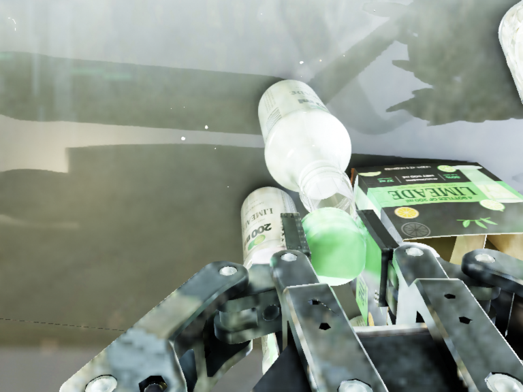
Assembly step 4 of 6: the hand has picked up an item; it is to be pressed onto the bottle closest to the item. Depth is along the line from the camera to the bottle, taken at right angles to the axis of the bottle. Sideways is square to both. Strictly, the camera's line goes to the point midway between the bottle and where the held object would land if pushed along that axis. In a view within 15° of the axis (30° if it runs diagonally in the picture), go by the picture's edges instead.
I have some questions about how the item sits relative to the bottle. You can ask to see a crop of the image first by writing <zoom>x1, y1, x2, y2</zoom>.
<zoom>240, 130, 390, 280</zoom>
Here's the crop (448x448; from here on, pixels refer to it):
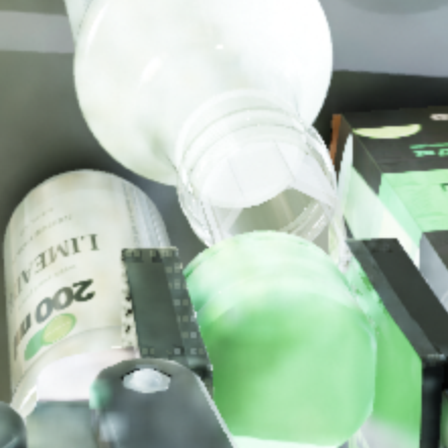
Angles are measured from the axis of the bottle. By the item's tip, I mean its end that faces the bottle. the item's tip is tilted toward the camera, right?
no
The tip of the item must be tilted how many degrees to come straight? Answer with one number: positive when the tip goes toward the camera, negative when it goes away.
+6°
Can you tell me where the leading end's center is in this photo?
[257, 315]
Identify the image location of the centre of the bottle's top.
[281, 240]
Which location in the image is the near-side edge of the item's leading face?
[224, 237]
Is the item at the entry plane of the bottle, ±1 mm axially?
No
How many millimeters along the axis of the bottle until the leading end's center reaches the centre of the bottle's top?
18 mm
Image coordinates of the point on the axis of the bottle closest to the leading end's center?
[311, 306]
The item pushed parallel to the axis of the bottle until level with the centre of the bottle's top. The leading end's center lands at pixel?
[232, 248]
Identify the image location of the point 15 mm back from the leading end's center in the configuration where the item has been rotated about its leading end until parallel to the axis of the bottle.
[283, 381]
